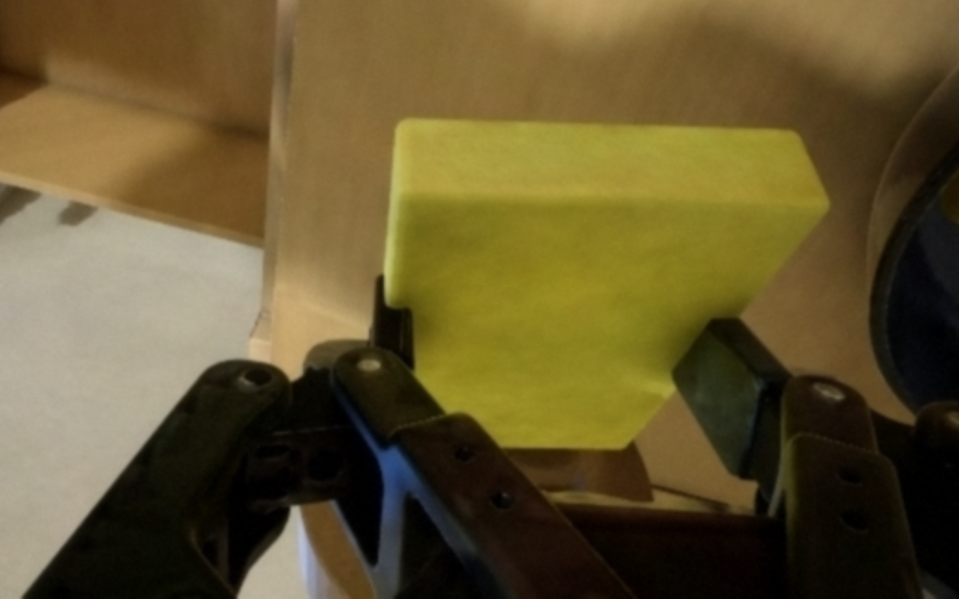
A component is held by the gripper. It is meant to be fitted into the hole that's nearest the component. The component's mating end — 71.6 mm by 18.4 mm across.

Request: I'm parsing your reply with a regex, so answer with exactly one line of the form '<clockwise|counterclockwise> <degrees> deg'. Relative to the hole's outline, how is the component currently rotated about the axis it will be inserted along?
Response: counterclockwise 12.2 deg
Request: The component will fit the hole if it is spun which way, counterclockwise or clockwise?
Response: clockwise
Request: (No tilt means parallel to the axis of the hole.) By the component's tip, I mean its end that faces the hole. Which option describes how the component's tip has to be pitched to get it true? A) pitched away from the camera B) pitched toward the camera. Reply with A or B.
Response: B
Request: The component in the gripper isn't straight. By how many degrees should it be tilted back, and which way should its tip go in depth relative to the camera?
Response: 12.1°, tip toward the camera
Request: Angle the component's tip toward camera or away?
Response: toward
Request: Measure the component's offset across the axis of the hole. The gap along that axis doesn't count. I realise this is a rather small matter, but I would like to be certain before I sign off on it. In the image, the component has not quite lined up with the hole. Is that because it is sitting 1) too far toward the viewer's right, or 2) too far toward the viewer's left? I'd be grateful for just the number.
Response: 1
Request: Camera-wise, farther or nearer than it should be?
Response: Nearer
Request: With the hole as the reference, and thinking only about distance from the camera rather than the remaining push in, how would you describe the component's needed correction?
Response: Further from the camera
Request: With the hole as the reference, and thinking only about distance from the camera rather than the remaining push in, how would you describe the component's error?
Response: Closer to the camera than the target
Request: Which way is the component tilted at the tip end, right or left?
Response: Left
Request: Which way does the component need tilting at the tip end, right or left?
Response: Right
